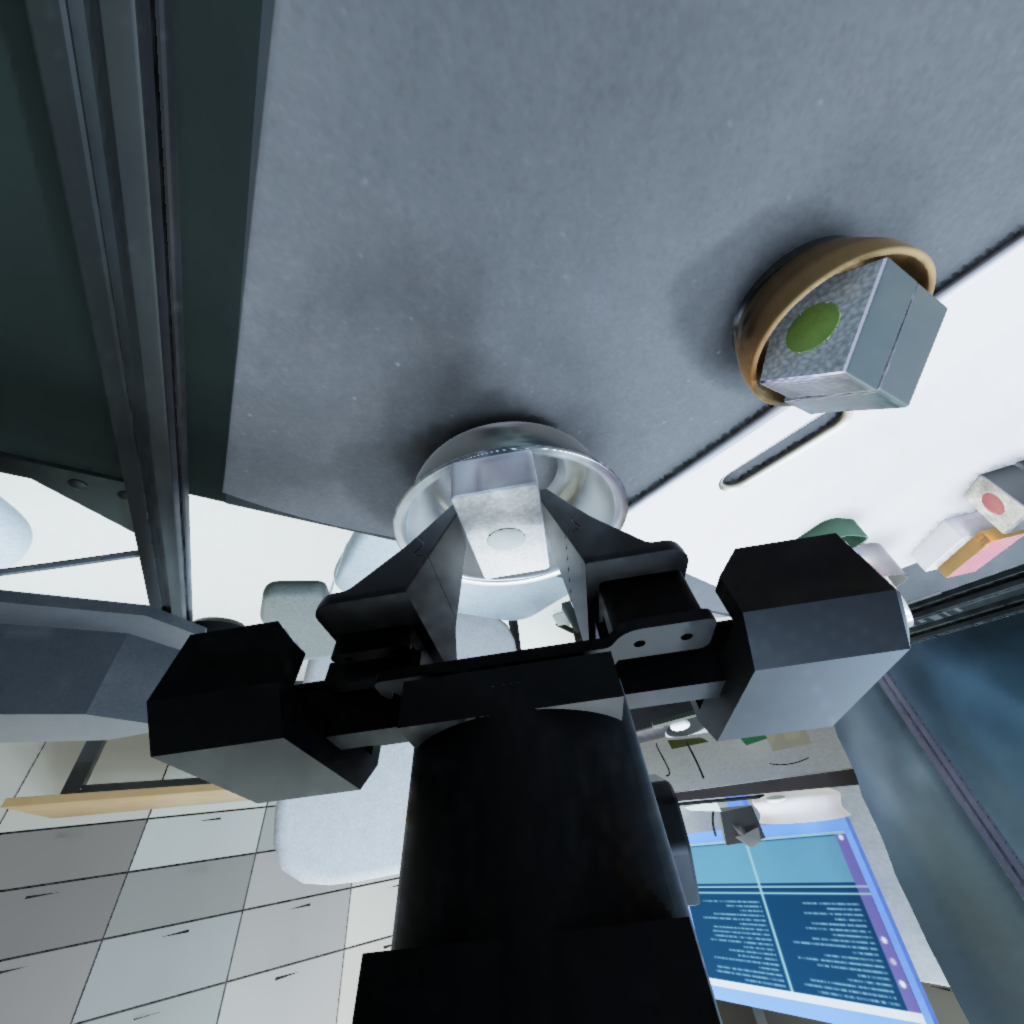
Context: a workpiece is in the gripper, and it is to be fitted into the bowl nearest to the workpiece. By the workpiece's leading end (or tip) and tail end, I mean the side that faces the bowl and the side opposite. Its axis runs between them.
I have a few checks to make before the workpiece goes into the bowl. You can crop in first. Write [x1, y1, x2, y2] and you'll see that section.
[260, 170, 830, 740]
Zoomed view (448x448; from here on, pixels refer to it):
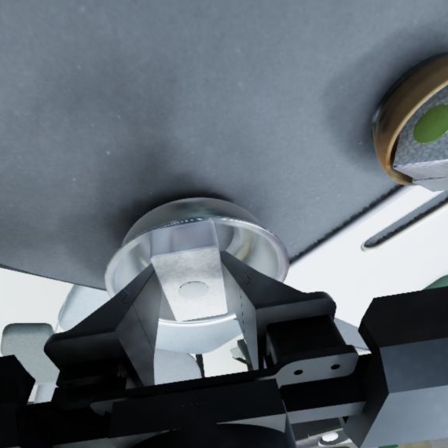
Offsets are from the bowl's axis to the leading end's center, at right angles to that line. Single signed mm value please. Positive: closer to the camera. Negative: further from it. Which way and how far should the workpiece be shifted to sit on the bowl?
-26
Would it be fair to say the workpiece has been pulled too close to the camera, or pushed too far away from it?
pulled
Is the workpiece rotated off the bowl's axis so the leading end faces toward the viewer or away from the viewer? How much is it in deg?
Away, 1°
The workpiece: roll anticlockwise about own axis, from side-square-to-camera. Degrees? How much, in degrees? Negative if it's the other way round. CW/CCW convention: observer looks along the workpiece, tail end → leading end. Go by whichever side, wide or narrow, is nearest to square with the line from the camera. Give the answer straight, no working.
5
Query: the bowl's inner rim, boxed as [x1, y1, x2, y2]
[111, 223, 280, 323]
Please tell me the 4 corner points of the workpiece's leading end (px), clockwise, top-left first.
(149, 229), (213, 218), (223, 289), (174, 297)
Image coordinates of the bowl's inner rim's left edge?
(114, 294)
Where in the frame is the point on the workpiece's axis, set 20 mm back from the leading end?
(194, 288)
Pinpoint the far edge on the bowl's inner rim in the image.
(202, 322)
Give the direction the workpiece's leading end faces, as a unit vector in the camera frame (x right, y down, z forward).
[-0.10, -0.78, 0.62]
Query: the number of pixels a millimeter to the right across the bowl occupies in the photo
1.4
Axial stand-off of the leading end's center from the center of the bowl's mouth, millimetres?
2 mm
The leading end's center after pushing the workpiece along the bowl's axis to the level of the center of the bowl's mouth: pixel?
(191, 261)
